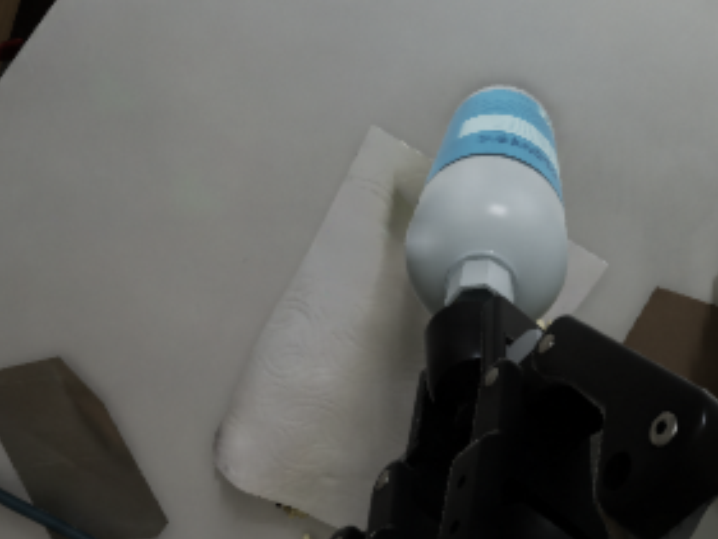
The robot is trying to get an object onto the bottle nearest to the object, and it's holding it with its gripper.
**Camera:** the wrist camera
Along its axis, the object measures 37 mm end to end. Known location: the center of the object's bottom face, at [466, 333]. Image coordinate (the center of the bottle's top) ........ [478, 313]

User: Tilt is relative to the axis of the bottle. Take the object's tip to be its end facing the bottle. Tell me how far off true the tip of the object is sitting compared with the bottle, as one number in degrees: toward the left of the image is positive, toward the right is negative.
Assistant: 13.6°

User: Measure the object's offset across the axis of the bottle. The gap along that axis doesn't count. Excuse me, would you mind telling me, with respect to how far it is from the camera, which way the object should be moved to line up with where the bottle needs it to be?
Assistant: Nearer the camera

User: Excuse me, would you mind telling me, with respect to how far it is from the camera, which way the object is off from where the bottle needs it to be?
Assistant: Too far from the camera

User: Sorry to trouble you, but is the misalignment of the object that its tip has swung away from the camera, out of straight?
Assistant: No

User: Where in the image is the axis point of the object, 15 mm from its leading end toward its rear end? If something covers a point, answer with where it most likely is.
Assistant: [473, 370]

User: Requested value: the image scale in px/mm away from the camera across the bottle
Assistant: 2.7

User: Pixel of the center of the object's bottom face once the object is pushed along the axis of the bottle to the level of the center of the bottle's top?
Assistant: [469, 317]
